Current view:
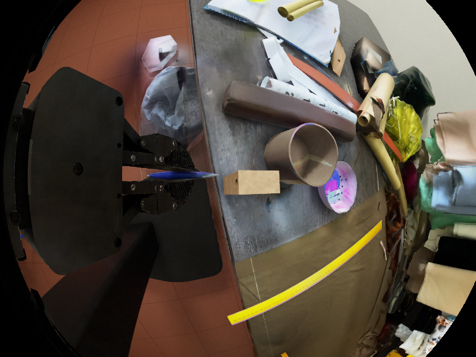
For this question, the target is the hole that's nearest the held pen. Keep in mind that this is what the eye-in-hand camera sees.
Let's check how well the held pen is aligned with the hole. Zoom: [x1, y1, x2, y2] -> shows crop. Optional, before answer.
[170, 110, 270, 210]
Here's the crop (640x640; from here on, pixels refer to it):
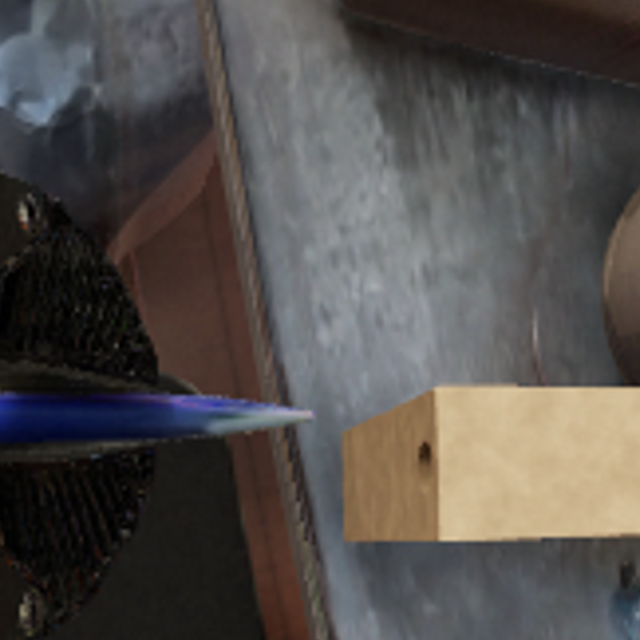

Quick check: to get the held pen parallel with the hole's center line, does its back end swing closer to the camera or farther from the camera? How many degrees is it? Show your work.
If it were straight, the held pen would be seen about 80° from end-on
It's seen about 85° from end-on
Its back end leans 85 - 80 = 5° farther from the camera, so its leading end points closer to the camera
So: Closer, 5°

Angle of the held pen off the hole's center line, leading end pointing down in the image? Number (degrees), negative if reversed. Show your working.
Leading end at (315, 415)
50 mm back along its center line: (40, 418)
If it were straight, that would be at (37, 416)
The difference has a component of 1.0 px down in the image
At about 5.63 px/mm, that's 1.0 / 5.63 = 0.2 mm
Its back end leans asin(0.2 / 50) = 0° that way
So: 0
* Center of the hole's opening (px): (425, 468)
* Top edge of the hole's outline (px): (425, 440)
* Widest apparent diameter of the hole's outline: 55 px
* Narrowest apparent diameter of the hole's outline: 15 px
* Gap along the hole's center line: 21.3 mm
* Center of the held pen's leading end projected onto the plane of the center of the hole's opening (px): (427, 415)
